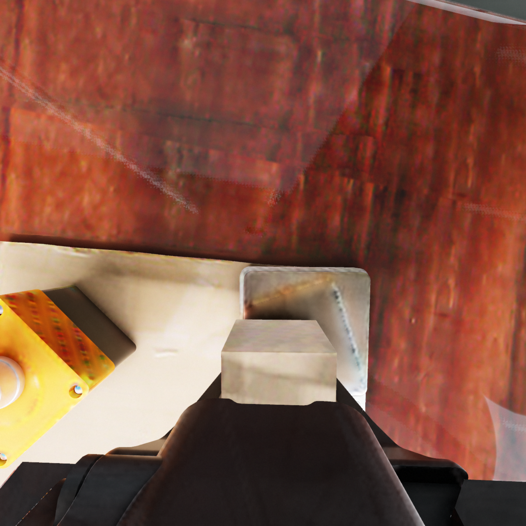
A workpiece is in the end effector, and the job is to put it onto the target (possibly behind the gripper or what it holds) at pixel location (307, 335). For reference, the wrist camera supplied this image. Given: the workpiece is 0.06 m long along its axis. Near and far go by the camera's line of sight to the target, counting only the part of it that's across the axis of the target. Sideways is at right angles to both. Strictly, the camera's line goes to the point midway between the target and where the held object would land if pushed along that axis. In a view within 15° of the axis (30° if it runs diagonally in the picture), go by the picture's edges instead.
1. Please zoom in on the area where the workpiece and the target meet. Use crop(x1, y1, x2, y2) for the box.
crop(90, 190, 390, 490)
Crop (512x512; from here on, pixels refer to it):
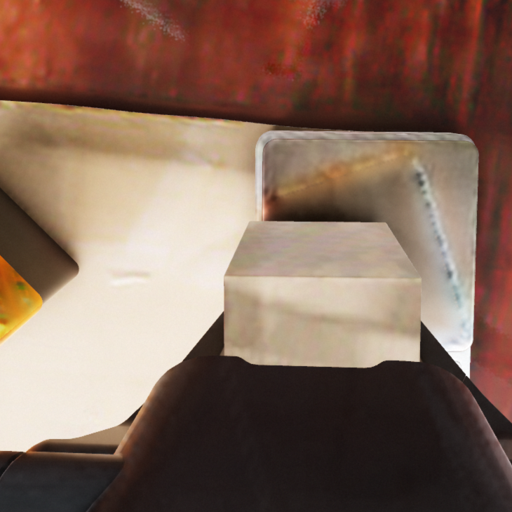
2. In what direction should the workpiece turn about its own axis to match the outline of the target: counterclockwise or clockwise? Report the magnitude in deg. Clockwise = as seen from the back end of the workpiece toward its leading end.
1° clockwise
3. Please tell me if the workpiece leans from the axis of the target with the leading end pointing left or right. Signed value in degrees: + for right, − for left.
4
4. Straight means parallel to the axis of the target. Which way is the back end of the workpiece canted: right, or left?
It's canted left.
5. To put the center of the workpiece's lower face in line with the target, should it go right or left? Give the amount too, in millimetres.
29 mm right
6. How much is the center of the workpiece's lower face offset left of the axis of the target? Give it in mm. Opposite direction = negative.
29
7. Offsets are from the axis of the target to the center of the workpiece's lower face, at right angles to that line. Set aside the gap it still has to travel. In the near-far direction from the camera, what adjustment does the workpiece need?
Move it nearer the camera.
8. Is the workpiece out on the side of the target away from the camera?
Yes
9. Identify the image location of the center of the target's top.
(370, 248)
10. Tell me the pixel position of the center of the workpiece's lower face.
(316, 288)
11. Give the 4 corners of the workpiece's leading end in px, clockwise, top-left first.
(248, 220), (386, 222), (384, 355), (249, 353)
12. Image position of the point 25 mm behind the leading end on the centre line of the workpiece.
(318, 316)
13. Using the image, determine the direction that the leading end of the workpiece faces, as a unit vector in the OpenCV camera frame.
[0.03, -0.06, 1.00]
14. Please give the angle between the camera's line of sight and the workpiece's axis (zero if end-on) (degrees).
24
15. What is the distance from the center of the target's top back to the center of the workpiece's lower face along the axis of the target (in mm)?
10
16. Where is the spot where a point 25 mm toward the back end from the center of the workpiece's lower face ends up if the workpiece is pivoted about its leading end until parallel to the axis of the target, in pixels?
(323, 315)
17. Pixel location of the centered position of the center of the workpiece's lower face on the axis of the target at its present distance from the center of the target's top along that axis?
(375, 255)
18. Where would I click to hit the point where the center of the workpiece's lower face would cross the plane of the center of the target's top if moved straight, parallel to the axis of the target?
(314, 279)
